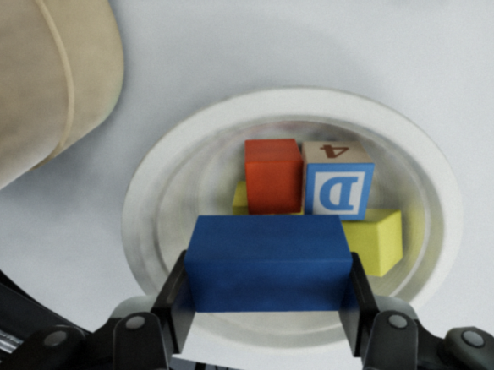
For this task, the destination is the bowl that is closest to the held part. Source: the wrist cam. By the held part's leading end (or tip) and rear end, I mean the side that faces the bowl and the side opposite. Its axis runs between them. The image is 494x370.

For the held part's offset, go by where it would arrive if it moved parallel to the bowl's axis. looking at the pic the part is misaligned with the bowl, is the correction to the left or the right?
to the right
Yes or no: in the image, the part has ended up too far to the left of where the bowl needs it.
Yes
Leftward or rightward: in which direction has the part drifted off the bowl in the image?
Leftward
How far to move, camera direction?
16.6 mm away from the camera.
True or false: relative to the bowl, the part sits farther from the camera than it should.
False
